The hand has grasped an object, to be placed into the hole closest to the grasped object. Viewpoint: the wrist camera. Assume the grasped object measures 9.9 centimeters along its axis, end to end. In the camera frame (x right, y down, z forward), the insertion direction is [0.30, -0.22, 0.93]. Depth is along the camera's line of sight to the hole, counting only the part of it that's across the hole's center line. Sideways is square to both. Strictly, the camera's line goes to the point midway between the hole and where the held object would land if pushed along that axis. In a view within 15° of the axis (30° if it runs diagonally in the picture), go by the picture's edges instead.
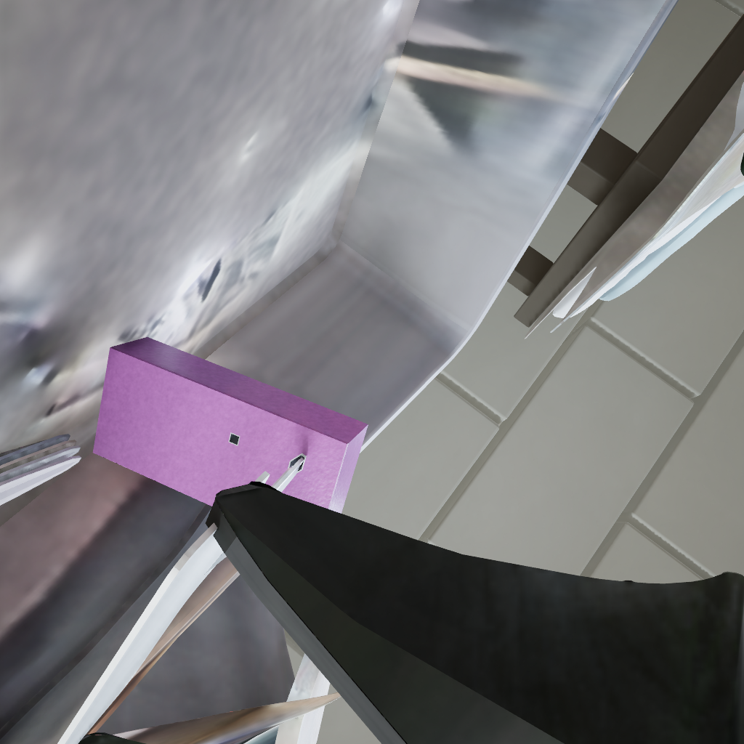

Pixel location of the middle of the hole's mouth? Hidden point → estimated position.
(296, 465)
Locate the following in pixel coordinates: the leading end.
(301, 461)
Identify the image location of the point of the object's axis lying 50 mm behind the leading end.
(227, 544)
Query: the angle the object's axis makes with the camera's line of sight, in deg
29°
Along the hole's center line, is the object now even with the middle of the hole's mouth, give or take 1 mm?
yes
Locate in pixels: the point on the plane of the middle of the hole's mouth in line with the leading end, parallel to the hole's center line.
(301, 460)
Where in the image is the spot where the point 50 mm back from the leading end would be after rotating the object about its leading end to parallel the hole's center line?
(210, 538)
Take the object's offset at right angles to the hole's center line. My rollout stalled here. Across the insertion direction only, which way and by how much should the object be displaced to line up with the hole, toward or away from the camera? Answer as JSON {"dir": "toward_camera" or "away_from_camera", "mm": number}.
{"dir": "away_from_camera", "mm": 2.5}
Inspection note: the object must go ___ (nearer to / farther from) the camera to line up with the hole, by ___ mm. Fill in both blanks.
Farther from, 2.5 mm
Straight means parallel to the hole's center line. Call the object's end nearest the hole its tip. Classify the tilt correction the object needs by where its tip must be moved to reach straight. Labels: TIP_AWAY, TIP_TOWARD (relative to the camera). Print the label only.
TIP_TOWARD
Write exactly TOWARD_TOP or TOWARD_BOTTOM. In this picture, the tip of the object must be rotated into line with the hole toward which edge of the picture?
TOWARD_BOTTOM
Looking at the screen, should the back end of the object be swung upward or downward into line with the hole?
upward
